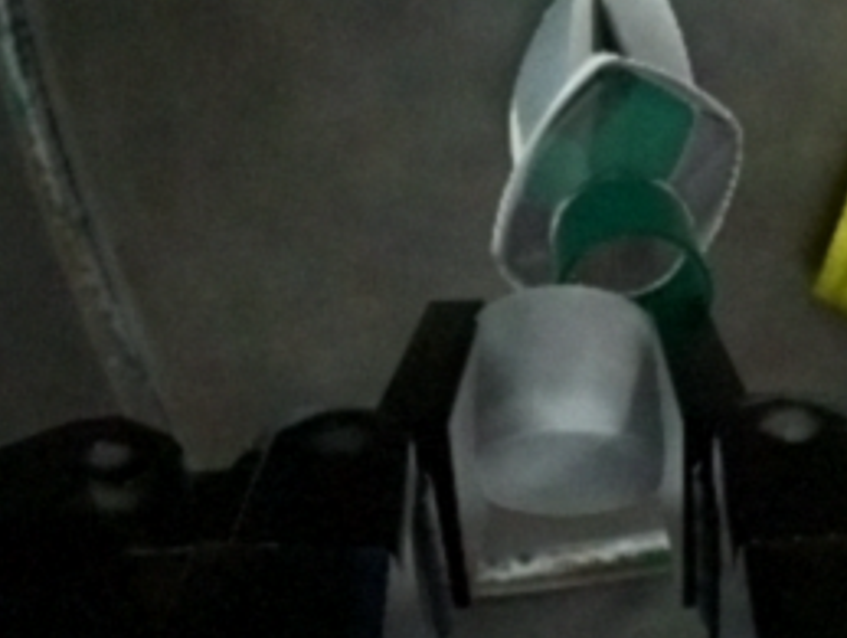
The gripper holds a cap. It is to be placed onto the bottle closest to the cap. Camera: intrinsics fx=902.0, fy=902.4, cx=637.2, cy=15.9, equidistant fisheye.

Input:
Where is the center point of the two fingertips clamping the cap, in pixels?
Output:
[565, 385]
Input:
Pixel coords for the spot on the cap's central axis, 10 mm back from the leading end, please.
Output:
[564, 411]
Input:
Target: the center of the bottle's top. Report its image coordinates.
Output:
[634, 298]
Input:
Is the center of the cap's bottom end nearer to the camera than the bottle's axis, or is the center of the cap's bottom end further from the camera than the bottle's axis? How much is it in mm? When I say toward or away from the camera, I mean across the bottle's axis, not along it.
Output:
1.1 mm further
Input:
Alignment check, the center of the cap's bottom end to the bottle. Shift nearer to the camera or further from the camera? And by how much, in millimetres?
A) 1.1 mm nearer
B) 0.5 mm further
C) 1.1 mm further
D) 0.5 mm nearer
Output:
A
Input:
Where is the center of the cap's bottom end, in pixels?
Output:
[561, 340]
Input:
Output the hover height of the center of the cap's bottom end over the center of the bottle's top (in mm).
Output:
6.5
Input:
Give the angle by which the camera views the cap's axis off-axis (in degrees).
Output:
56
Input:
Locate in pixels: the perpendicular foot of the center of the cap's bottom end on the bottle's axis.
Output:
[639, 325]
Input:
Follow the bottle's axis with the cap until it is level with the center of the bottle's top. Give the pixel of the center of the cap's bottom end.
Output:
[560, 313]
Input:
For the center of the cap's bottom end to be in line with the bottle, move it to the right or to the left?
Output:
Right
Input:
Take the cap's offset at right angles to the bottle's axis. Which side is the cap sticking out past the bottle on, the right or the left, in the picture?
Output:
left
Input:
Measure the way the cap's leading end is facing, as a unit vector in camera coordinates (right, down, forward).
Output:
[-0.09, -0.58, 0.81]
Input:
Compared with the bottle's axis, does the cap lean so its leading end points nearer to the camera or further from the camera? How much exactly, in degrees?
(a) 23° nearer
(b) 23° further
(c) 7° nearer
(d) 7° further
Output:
a
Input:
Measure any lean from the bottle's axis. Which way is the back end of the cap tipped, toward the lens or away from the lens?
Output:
Away from the lens
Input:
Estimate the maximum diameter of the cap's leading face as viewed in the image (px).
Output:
189
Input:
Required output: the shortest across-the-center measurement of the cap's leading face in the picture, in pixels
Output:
104
